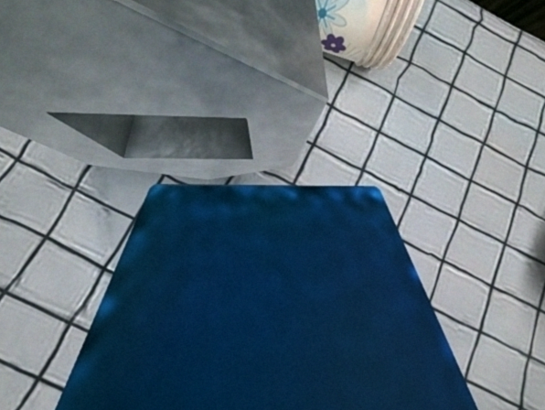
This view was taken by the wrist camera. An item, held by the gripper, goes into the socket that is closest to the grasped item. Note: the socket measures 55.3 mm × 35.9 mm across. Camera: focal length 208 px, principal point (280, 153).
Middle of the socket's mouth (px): (176, 141)
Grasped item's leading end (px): (269, 215)
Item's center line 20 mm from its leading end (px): (271, 296)
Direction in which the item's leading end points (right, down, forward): [-0.06, -0.73, 0.68]
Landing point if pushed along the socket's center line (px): (268, 133)
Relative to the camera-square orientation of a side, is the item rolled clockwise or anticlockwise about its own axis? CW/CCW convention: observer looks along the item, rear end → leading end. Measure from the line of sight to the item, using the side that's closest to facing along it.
Clockwise
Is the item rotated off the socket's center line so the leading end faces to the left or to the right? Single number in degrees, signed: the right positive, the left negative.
4
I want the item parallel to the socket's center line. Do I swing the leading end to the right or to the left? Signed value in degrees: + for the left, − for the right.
4
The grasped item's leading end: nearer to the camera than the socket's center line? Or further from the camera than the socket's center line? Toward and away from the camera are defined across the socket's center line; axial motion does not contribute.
Nearer
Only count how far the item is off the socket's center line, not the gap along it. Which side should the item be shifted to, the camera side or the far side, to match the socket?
The far side, 14.5 mm.
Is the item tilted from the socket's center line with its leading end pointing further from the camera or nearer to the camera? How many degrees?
21° further
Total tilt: 21°
